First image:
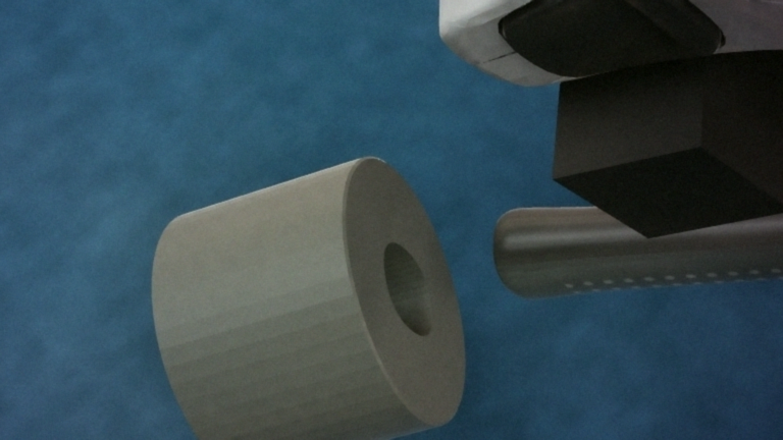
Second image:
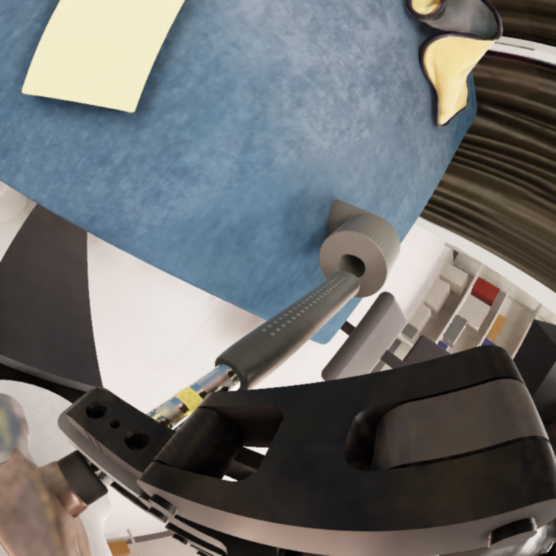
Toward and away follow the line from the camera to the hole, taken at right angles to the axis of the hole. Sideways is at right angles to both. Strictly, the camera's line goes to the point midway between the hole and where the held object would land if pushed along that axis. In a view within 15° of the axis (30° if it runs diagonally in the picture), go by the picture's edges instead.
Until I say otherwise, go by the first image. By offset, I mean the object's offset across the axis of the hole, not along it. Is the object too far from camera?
No
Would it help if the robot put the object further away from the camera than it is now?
Yes
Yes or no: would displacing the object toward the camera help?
No
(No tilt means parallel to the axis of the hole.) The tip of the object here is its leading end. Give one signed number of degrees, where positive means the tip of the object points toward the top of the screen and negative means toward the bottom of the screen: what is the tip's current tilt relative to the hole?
11.2
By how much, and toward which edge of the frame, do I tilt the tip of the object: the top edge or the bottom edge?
11.2° toward the bottom edge
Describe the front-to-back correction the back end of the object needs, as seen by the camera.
Leaning away from the camera
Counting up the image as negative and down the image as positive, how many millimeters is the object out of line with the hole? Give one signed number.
-1 mm
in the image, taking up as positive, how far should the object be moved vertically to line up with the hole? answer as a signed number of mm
-1 mm
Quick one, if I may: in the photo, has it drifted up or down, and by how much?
Up, 1 mm
